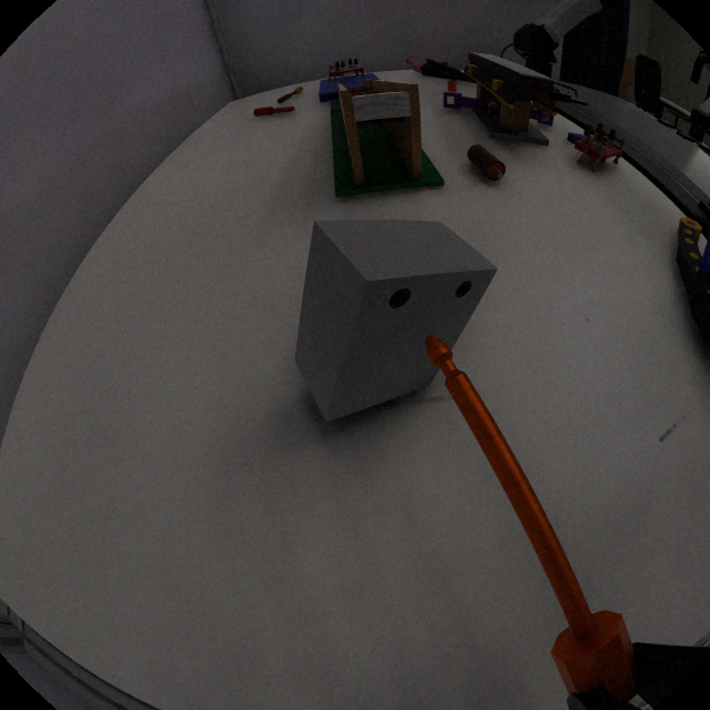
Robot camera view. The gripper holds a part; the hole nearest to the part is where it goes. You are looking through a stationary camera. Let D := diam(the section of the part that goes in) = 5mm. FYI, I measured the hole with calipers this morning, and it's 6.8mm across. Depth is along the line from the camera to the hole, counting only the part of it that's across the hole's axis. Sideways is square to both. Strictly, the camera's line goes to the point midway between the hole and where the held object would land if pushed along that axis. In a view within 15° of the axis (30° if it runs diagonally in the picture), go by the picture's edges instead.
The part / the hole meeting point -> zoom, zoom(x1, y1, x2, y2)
zoom(300, 250, 540, 490)
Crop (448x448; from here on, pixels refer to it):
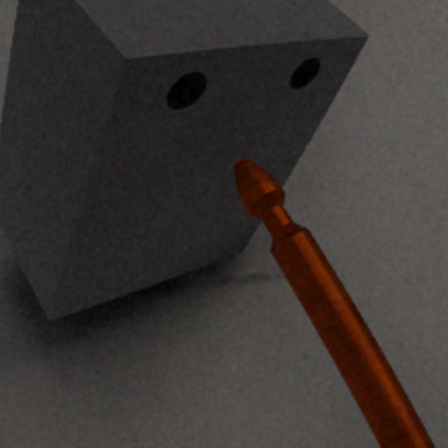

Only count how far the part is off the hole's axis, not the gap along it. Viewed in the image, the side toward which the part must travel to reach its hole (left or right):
Right

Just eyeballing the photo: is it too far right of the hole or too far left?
It's too far left.

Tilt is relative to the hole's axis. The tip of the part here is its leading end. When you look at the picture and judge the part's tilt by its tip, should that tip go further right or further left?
The tip should go further left.

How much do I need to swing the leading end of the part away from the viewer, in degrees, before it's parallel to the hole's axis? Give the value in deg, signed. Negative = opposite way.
1

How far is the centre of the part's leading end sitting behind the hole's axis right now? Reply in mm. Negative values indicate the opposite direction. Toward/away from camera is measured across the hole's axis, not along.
-5.0

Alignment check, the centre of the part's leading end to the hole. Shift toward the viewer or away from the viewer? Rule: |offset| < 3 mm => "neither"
Away

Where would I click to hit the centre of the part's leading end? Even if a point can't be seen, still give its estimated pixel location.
(240, 162)

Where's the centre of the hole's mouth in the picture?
(187, 91)

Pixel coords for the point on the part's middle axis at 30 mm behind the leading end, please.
(374, 386)

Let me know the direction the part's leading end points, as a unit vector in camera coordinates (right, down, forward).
[-0.39, -0.79, 0.48]

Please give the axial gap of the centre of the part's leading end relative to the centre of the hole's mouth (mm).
16.2 mm

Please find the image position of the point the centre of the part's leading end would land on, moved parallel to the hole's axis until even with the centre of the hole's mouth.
(168, 78)

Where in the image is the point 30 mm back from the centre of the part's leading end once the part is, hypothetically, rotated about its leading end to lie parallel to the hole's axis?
(401, 367)
